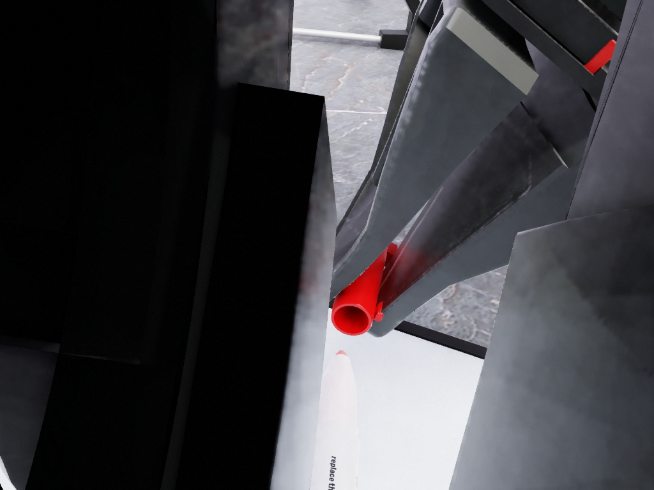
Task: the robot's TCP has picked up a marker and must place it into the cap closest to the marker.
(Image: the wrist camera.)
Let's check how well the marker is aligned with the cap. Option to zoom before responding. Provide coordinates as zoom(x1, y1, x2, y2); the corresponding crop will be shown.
zoom(240, 240, 460, 460)
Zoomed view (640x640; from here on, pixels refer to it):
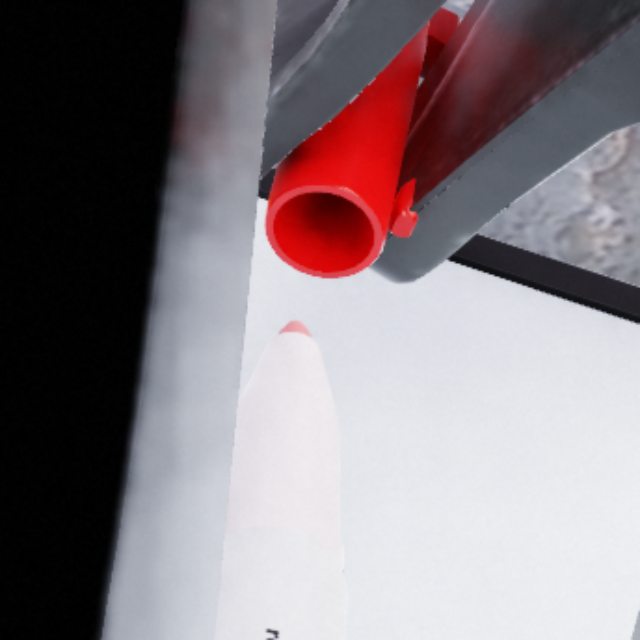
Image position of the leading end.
x=296, y=327
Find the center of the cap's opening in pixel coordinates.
x=323, y=232
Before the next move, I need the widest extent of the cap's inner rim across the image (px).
103 px
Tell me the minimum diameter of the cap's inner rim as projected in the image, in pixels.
79 px
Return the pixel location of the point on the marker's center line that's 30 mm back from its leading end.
x=272, y=563
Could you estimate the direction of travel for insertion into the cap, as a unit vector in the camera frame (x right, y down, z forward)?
[0.18, -0.54, 0.83]
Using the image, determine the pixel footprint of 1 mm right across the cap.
11.7
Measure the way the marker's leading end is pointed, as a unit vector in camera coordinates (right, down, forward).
[0.07, -0.37, 0.93]
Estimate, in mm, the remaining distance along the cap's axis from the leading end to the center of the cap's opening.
14 mm
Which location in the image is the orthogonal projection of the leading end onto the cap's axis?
x=297, y=343
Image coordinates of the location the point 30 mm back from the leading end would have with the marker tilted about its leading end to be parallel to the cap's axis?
x=224, y=626
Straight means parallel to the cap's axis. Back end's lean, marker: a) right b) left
a
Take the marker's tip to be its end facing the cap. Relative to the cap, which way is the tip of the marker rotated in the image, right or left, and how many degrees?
Left, 4 degrees
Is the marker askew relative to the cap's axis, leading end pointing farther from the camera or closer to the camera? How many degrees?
farther, 12°
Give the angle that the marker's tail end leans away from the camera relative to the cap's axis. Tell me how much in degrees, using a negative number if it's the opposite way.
-12
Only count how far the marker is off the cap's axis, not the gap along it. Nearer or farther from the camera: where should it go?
farther
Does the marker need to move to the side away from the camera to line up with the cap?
Yes
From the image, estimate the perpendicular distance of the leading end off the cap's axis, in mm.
2 mm
